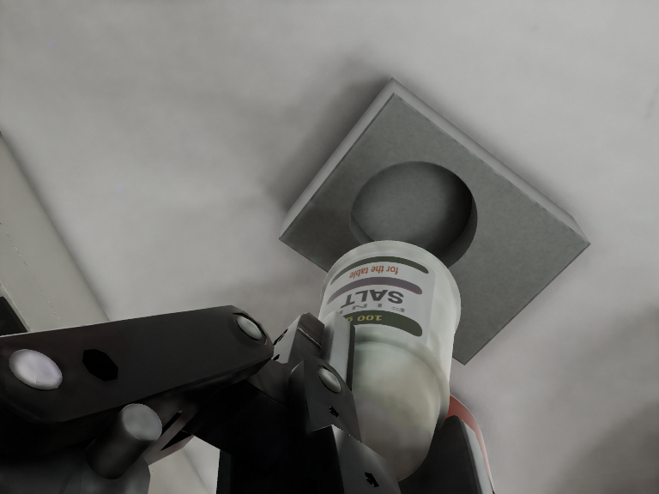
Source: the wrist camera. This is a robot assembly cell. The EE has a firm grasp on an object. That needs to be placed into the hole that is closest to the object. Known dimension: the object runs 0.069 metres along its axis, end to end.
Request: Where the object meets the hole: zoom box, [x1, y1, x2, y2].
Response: [200, 94, 600, 494]
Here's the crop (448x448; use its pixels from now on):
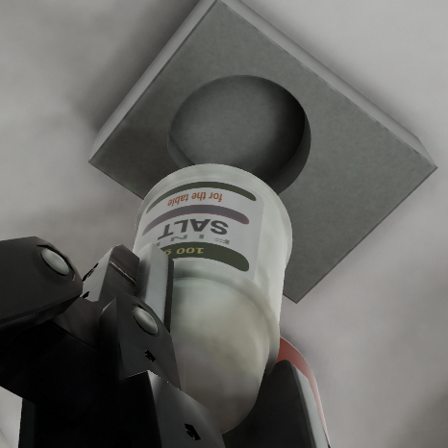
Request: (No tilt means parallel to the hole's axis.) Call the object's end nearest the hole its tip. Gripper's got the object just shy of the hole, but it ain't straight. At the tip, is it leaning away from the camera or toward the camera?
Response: Away
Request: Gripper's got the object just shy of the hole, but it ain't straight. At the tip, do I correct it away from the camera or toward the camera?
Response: Toward
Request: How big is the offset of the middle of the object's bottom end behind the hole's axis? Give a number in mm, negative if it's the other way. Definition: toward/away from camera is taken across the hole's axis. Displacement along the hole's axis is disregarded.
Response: 13
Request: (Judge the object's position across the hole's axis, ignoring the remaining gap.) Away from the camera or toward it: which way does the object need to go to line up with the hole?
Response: toward
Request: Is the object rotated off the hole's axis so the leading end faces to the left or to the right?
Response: Right
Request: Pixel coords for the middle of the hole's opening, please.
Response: x=238, y=143
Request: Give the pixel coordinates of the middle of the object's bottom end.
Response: x=212, y=233
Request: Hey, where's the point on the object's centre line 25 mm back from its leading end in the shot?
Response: x=205, y=280
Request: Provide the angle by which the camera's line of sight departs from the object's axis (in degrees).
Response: 29
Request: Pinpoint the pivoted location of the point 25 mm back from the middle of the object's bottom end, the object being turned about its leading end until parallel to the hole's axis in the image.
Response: x=214, y=283
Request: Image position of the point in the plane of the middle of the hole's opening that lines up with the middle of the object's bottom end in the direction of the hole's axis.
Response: x=211, y=182
